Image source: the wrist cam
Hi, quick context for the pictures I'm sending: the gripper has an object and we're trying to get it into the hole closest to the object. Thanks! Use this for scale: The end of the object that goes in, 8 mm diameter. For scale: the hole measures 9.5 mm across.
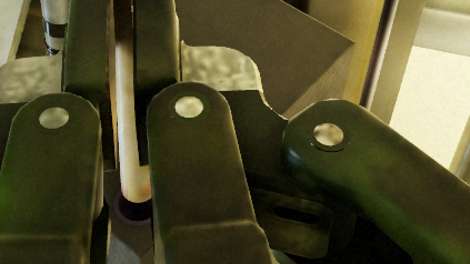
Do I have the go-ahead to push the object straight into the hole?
Yes. It's lined up and straight, so guide it straight in.
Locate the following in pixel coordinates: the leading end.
(138, 189)
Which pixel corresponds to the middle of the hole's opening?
(138, 203)
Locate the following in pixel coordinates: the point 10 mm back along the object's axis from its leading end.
(137, 161)
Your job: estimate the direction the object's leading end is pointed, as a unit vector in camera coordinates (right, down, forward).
[-0.02, 0.79, 0.61]
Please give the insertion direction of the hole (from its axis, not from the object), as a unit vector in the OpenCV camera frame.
[-0.04, 0.77, 0.63]
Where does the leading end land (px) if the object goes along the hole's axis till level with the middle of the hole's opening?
(138, 204)
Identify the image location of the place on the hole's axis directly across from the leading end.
(137, 187)
